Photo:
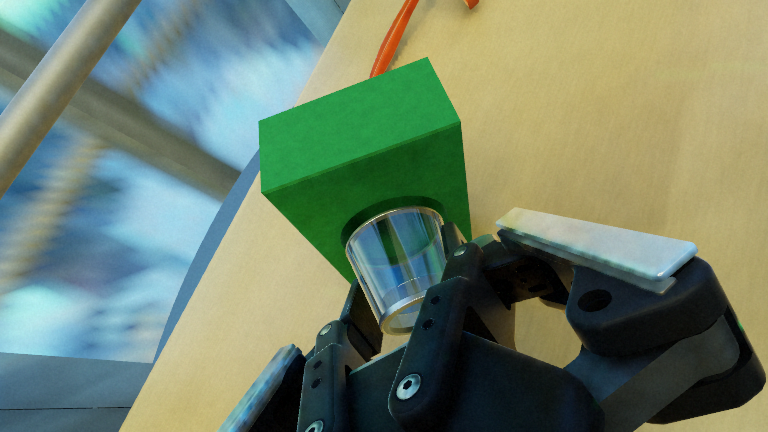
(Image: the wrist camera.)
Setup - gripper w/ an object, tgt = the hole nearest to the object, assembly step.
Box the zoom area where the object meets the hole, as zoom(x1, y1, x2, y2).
zoom(300, 140, 490, 330)
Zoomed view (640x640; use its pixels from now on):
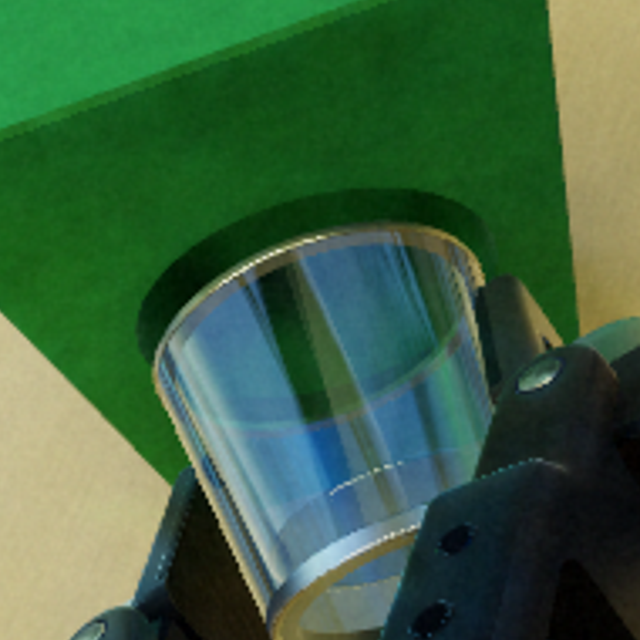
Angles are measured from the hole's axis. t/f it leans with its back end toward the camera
true
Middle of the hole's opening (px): (319, 305)
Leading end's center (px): (320, 335)
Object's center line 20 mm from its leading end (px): (366, 453)
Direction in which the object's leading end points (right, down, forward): [-0.29, -0.75, 0.59]
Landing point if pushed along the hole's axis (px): (312, 307)
